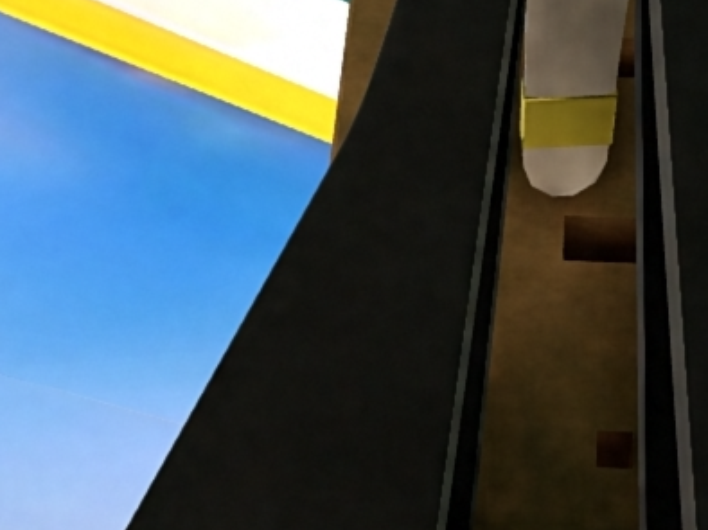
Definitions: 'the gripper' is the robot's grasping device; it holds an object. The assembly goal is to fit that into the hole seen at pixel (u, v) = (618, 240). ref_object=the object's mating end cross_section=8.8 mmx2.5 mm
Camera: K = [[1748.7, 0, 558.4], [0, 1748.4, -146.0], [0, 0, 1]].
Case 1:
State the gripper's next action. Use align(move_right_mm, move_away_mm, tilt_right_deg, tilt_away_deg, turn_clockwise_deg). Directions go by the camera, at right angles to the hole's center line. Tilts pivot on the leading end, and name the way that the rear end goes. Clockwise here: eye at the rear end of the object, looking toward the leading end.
align(6.0, -4.6, -1, -4, 6)
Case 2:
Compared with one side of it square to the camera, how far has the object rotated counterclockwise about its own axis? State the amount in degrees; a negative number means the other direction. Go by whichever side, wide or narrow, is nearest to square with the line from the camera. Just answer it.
7
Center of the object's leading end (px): [562, 186]
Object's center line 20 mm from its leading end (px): [568, 81]
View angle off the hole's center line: 23 degrees
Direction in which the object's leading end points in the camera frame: [-0.02, 0.63, 0.78]
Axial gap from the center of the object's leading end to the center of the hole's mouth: 1.8 mm
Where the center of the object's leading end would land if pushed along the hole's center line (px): [562, 193]
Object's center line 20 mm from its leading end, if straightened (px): [565, 92]
